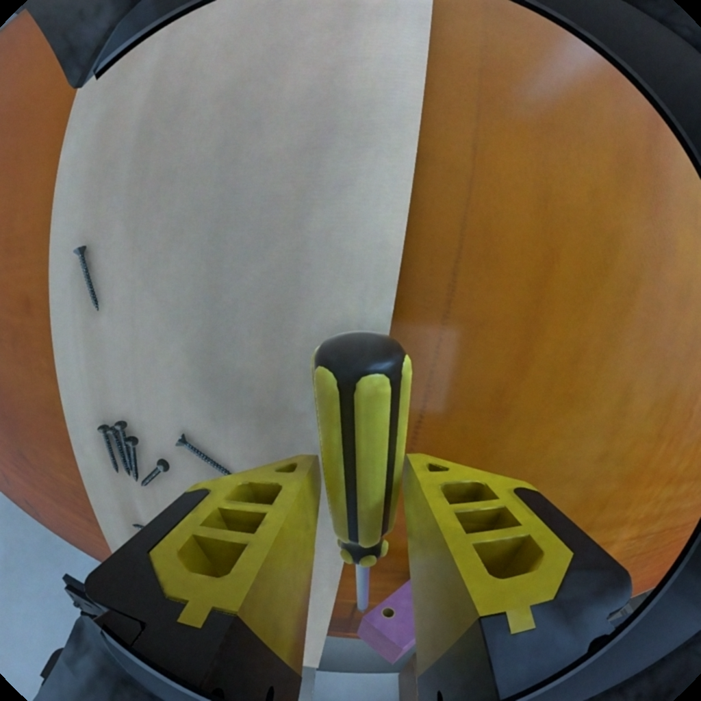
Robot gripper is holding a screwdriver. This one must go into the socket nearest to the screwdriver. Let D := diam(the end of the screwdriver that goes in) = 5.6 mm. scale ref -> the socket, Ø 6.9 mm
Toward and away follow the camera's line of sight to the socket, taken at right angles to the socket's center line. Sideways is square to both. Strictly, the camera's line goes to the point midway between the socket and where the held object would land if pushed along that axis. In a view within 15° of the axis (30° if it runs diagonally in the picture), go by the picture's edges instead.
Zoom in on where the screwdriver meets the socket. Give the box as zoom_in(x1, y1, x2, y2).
zoom_in(290, 550, 400, 660)
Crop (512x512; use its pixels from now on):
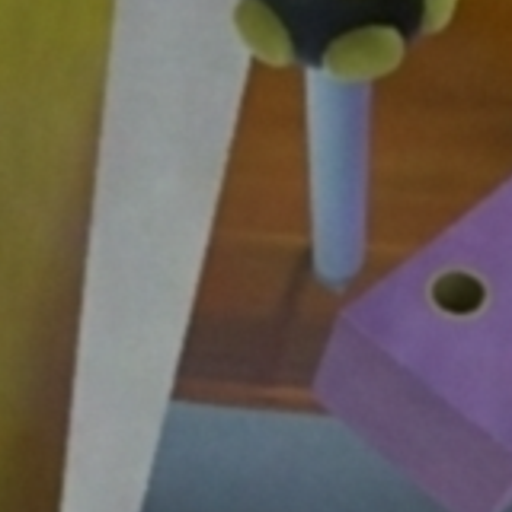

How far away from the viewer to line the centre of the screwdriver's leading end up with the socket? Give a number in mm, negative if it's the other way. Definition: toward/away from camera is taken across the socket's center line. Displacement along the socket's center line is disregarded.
7.6

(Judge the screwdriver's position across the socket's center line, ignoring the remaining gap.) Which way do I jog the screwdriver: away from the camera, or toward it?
away

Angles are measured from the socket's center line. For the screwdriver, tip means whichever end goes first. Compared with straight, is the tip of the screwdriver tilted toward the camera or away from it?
The tip is tilted 13° away from the camera.

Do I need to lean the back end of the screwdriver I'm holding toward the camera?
No.

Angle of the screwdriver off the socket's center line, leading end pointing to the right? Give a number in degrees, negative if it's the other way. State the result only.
4

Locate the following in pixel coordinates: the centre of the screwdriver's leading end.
(338, 289)

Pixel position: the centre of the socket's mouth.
(458, 293)

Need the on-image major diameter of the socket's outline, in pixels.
55

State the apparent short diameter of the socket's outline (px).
43

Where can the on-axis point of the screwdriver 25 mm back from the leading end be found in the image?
(338, 224)

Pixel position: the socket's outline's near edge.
(451, 313)

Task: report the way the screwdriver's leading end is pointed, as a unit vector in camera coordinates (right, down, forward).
[0.03, 0.89, 0.45]

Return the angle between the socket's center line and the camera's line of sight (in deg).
31

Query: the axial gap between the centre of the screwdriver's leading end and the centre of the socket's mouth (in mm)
4.5

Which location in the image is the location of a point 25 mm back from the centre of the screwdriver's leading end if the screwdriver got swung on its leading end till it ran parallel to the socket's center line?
(372, 189)

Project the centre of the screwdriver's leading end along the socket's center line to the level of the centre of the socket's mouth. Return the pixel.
(333, 304)
